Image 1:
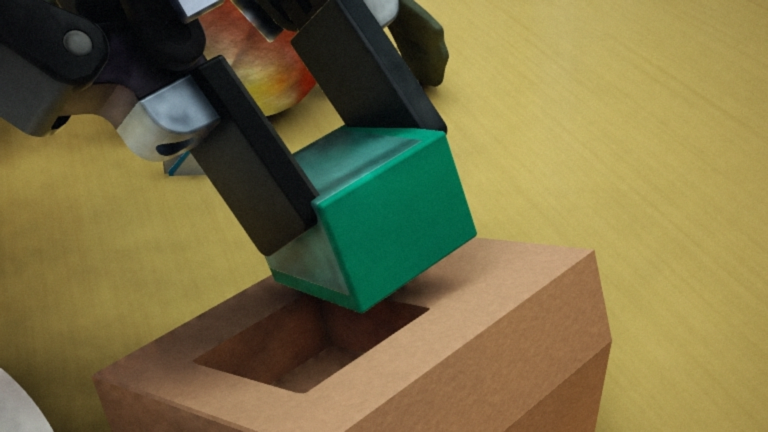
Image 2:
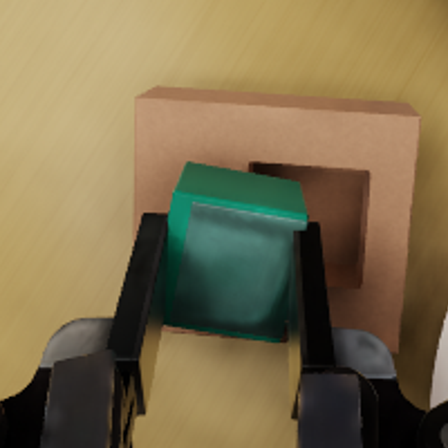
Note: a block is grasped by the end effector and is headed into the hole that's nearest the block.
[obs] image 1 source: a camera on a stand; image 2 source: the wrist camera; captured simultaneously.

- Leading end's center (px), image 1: [374, 259]
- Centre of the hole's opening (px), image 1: [309, 335]
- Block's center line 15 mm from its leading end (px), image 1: [352, 200]
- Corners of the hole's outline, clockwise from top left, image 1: [189, 361], [315, 287], [432, 308], [302, 395]
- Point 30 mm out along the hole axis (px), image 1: [270, 203]
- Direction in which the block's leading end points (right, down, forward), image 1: [0.31, 0.87, 0.38]
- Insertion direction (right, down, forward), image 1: [0.24, 0.92, 0.31]
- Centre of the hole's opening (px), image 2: [305, 226]
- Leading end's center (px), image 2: [232, 227]
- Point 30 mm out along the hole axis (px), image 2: [303, 276]
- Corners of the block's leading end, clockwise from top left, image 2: [186, 160], [300, 181], [276, 291], [164, 273]
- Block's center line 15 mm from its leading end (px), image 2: [230, 251]
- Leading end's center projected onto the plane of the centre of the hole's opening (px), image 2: [236, 216]
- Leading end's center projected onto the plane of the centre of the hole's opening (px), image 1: [382, 292]
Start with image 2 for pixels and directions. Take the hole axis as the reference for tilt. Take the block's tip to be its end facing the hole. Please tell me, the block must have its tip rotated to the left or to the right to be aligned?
To the right.
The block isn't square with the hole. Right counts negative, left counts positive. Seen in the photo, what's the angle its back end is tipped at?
-6.4°
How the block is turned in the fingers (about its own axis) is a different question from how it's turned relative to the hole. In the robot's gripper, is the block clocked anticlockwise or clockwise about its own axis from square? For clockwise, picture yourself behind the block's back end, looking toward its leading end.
Clockwise
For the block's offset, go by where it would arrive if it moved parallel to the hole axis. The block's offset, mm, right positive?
-21 mm
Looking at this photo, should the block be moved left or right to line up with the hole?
It should be moved right.
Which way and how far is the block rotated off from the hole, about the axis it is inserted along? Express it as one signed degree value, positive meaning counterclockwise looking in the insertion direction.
-8.5°
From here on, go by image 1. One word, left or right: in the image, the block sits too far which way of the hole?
right
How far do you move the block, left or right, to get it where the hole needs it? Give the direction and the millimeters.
18 mm left
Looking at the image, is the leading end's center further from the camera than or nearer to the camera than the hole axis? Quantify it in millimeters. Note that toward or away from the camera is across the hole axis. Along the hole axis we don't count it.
12 mm further
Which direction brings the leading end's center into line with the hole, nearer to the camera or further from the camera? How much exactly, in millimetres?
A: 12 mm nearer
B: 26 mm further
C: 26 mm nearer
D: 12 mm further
A
